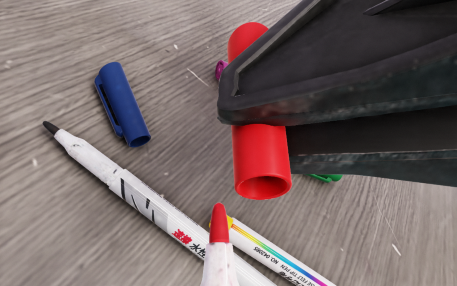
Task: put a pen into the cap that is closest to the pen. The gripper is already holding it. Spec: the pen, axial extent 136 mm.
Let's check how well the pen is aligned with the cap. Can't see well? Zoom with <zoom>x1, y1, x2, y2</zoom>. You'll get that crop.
<zoom>120, 86, 320, 286</zoom>
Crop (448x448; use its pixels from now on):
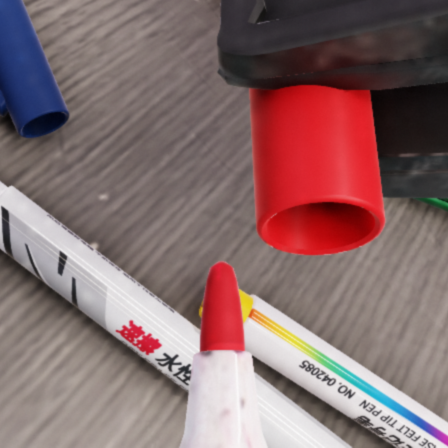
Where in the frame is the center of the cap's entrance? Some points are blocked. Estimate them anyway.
(320, 229)
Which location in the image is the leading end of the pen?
(221, 262)
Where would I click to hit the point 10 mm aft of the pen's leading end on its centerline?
(222, 394)
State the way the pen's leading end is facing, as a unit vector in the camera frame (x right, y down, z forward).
[-0.02, -0.92, 0.40]
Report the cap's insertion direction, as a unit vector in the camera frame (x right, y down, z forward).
[-0.02, -0.83, 0.56]
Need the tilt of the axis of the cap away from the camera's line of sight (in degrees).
64
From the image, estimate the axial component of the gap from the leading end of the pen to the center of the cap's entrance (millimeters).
3.1
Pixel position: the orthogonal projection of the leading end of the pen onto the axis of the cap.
(323, 264)
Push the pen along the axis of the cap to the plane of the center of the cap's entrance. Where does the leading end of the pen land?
(221, 227)
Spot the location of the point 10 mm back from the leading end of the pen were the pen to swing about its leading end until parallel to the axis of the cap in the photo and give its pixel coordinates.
(221, 390)
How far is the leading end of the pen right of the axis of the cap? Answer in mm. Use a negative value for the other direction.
-8.2
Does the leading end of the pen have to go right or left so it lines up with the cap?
Right
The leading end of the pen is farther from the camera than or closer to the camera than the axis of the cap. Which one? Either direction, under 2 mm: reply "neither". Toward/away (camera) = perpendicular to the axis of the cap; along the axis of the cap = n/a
neither
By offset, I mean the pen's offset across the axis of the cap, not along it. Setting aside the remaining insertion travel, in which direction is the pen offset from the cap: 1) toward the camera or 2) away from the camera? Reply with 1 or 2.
1
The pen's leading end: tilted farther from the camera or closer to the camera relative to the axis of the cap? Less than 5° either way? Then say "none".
Closer
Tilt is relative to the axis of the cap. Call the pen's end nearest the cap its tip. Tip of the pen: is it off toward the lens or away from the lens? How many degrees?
Toward the lens, 11°
